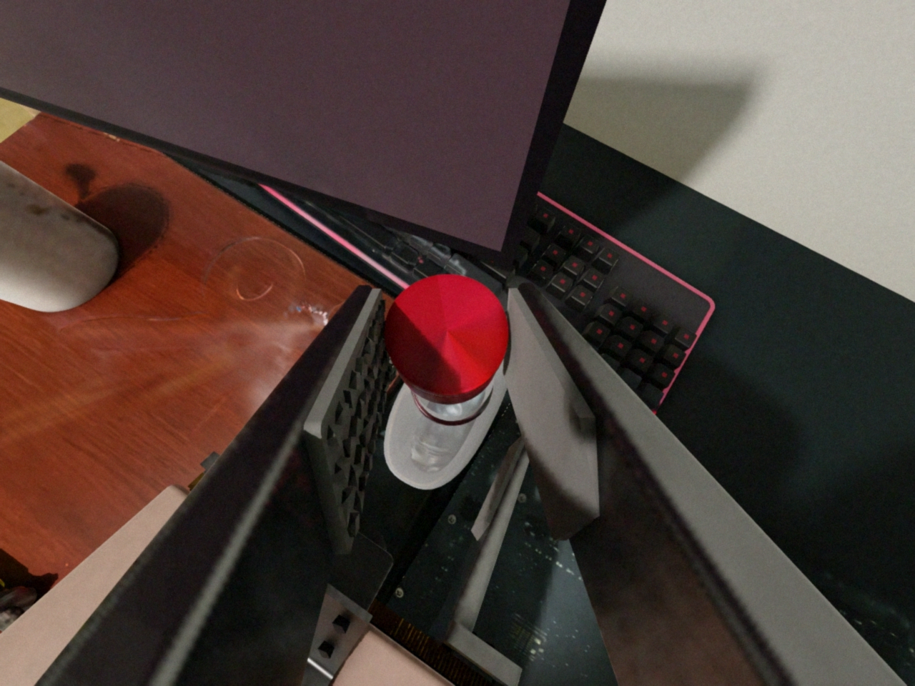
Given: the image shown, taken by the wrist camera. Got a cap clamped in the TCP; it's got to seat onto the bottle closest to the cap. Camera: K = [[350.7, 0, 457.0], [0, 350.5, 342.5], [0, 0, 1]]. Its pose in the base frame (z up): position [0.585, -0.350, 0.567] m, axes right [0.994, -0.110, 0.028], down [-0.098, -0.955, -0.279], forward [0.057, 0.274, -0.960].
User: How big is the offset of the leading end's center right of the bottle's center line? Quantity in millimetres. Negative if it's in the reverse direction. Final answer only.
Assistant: -1.6
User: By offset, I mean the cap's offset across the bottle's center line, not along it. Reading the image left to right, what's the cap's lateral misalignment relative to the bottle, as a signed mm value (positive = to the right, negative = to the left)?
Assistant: -1.6 mm
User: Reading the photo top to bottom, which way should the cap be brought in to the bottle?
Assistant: Toward the bottom
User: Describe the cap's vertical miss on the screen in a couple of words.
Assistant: Too far up
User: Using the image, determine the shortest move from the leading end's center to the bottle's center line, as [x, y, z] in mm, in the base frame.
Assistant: [1.1, -5.3, 0.0]
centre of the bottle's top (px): [452, 373]
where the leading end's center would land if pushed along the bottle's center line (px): [447, 357]
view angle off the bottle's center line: 11.2°
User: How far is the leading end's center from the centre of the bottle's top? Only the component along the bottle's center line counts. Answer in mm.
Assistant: Hard to tell when looking along the axis: about 5 to 17 mm. A side view would help.
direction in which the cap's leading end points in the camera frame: [-0.03, 0.27, 0.96]
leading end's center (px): [447, 350]
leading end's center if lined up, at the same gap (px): [453, 368]
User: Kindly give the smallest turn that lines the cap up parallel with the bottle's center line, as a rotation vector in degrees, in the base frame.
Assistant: [0, 0, 0]
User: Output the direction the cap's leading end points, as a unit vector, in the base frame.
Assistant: [0.00, 0.00, -1.00]
